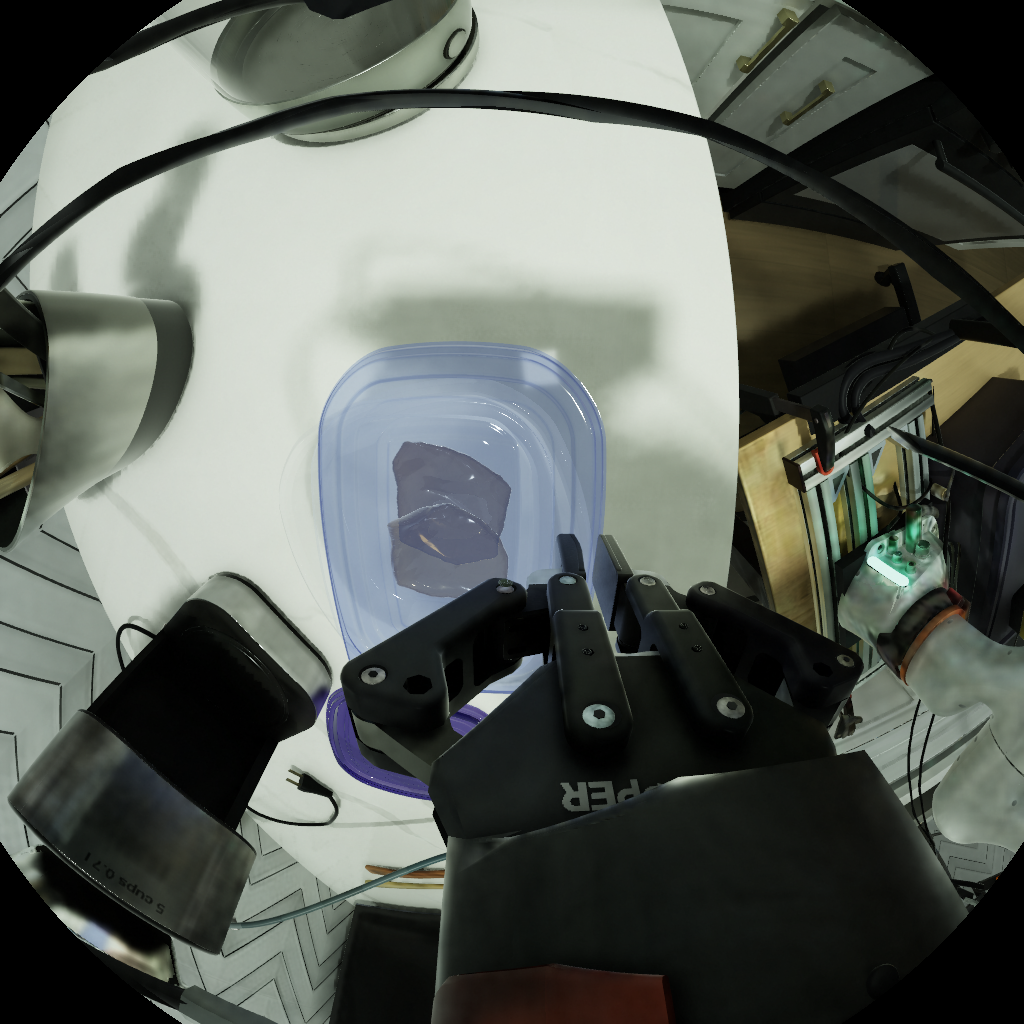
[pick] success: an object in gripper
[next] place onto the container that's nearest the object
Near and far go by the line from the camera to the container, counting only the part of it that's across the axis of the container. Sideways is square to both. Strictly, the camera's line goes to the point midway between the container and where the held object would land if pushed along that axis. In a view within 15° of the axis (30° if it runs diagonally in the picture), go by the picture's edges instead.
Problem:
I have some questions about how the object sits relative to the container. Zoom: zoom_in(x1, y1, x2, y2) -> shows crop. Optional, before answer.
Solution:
zoom_in(170, 210, 750, 790)
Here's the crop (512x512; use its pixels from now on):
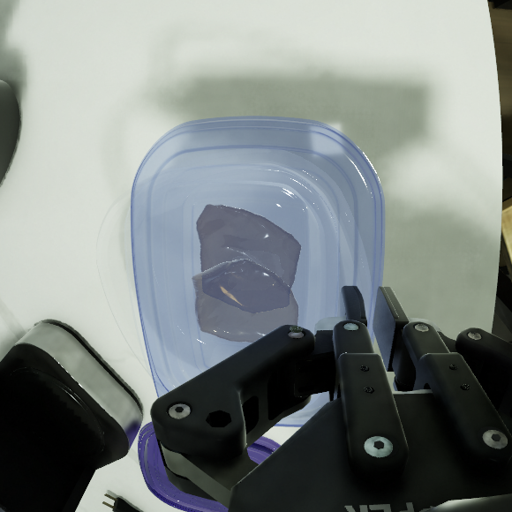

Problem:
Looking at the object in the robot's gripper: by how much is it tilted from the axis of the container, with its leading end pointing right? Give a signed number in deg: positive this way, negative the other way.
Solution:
4

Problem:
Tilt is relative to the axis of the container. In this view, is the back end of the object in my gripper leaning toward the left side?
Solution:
Yes

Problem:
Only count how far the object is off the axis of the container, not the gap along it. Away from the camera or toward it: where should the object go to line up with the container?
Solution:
Away from it

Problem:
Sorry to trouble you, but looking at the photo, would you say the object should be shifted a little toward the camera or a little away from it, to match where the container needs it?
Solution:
away

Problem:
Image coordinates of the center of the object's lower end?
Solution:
[249, 295]

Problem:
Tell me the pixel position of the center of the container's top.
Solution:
[227, 313]

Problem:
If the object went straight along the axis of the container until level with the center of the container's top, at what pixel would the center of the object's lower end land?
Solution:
[253, 282]
